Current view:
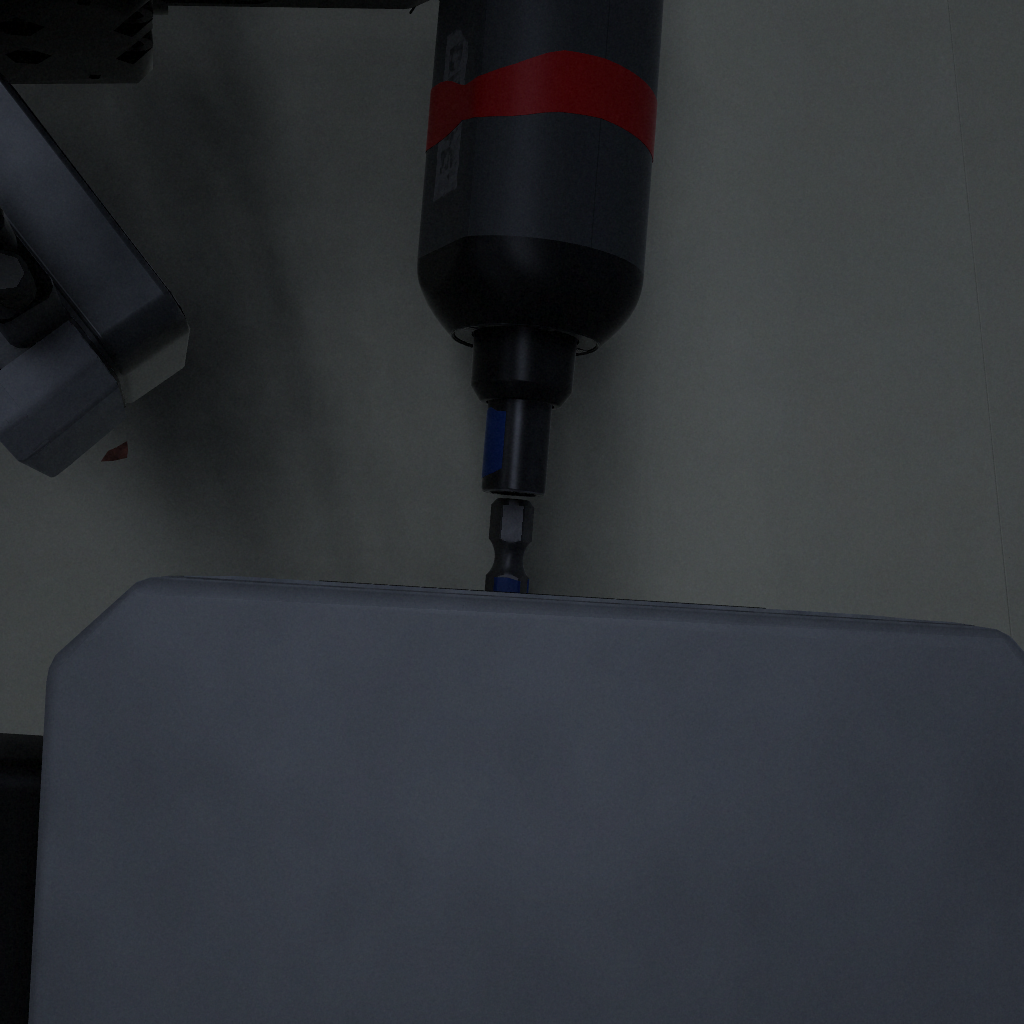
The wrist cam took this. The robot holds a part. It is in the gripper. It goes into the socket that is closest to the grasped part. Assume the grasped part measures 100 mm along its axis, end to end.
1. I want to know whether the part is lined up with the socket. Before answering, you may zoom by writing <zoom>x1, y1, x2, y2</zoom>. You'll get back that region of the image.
<zoom>440, 470, 580, 610</zoom>
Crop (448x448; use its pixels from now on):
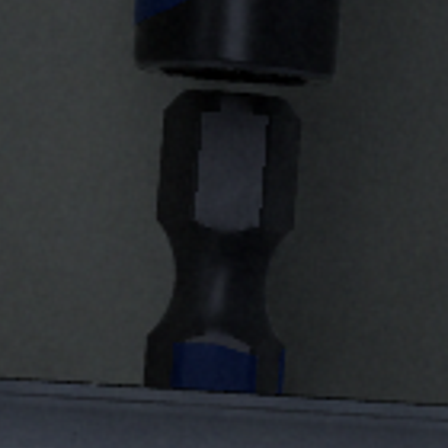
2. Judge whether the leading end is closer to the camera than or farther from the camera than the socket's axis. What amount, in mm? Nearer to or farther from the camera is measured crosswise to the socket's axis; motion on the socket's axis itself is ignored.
Unclear from this view: probably between 1.0 mm farther and 12.0 mm farther. I'd look again from closer, or from another side.
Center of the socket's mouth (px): (234, 75)
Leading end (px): (234, 93)
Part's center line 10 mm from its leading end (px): (219, 288)
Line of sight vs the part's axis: 87.6°
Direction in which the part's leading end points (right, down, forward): [0.08, -1.00, 0.03]
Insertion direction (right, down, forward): [0.08, -1.00, 0.05]
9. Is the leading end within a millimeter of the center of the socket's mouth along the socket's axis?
Yes
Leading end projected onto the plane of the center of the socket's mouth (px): (235, 81)
